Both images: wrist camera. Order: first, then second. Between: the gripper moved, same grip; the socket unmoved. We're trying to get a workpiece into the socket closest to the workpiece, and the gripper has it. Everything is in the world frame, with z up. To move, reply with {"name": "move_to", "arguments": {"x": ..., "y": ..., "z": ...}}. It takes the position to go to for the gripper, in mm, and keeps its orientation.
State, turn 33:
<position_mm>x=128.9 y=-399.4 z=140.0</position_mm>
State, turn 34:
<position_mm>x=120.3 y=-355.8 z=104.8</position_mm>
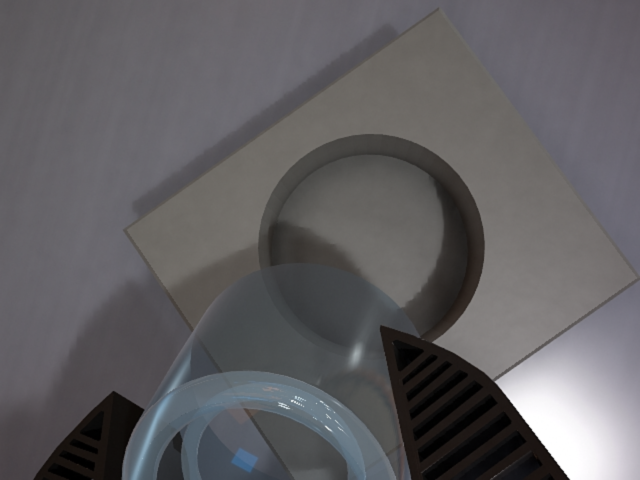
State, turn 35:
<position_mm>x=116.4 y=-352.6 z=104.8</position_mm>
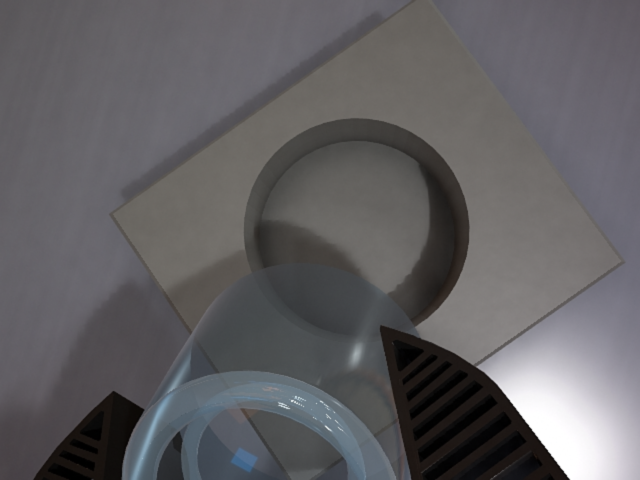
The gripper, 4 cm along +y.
{"name": "move_to", "arguments": {"x": 116.4, "y": -312.6, "z": 104.8}}

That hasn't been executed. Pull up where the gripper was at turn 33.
x=128.9 y=-399.4 z=140.0
